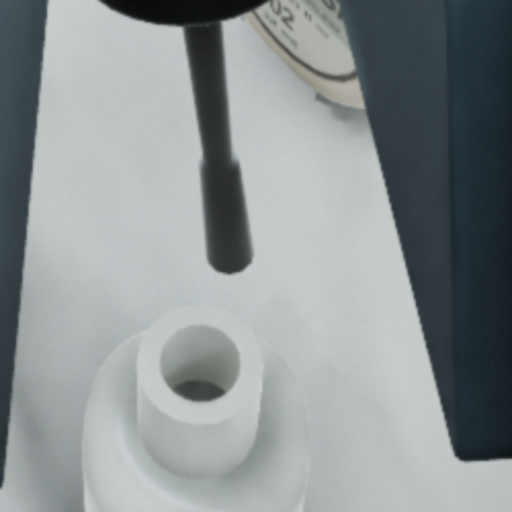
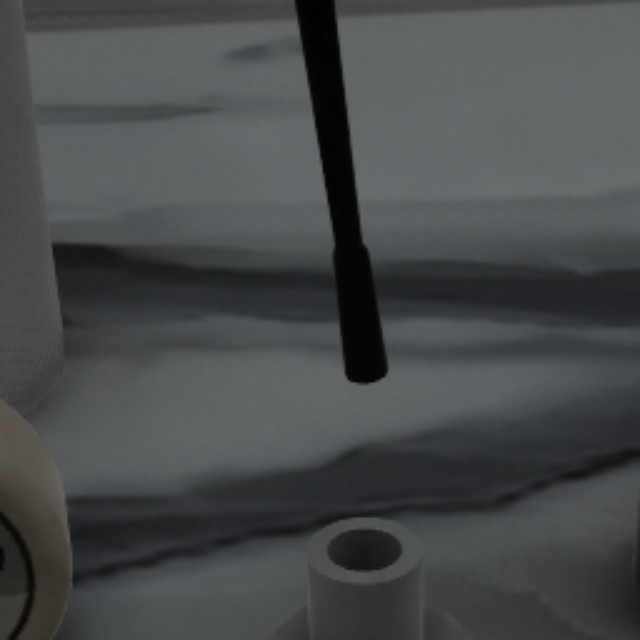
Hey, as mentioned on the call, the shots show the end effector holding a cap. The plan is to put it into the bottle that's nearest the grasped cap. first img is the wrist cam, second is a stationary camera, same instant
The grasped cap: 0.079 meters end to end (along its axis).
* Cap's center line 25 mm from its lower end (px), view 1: [205, 54]
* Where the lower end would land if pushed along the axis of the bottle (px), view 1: [223, 359]
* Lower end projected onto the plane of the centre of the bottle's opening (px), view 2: [370, 538]
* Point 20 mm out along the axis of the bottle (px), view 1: [205, 243]
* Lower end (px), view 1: [230, 252]
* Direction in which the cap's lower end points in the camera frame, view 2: [0.11, 0.74, 0.67]
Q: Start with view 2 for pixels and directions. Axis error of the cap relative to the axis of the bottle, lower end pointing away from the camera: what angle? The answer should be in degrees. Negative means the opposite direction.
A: 3.7
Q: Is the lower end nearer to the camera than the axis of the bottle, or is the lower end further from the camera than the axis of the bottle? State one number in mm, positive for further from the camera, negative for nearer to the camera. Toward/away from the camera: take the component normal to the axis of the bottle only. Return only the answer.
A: 2.0
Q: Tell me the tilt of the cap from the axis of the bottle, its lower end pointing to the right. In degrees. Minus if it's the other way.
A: 5.8
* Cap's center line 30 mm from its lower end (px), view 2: [321, 50]
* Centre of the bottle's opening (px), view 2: [364, 549]
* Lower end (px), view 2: [366, 371]
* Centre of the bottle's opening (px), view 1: [200, 362]
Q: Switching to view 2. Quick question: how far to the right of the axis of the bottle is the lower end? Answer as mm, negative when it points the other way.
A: 0.6
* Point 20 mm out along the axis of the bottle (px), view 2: [360, 363]
